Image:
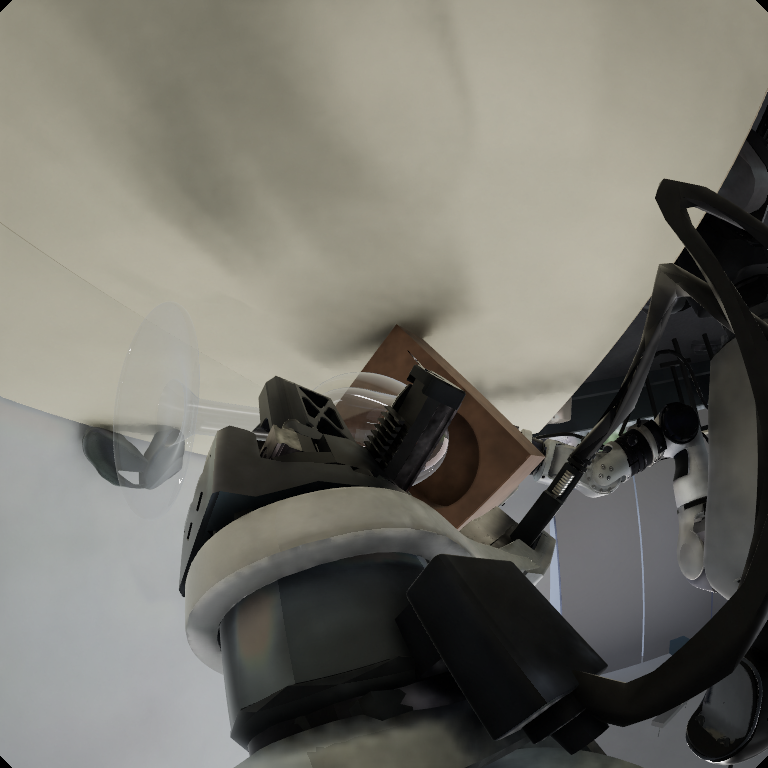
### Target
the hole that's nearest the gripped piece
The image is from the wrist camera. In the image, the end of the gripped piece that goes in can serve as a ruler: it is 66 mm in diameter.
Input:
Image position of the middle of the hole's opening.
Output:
(431, 457)
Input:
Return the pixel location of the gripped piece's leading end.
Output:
(409, 439)
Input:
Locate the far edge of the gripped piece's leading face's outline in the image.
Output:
(373, 434)
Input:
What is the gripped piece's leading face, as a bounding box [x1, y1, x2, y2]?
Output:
[373, 396, 449, 482]
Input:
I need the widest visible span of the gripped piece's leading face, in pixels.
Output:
86
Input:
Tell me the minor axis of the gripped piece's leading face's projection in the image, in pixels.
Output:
76
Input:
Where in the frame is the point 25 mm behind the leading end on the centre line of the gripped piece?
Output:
(389, 437)
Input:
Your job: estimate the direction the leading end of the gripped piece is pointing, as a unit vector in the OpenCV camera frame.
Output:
[0.53, 0.17, 0.83]
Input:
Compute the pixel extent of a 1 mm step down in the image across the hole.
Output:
1.5
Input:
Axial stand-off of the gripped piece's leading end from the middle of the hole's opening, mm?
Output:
8.2 mm
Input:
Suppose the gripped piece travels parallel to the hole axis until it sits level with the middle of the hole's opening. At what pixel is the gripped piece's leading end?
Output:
(415, 440)
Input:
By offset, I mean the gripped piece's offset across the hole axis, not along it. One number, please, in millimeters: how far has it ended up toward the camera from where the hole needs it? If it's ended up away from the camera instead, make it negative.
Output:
-14.2 mm
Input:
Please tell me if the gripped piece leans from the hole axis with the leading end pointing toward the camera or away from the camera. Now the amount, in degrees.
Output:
6° away
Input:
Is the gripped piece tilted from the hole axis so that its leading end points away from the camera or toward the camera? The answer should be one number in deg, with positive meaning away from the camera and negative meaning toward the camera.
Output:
6
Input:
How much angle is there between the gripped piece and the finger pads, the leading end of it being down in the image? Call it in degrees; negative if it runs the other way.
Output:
1
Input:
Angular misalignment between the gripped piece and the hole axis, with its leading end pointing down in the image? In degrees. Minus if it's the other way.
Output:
-2
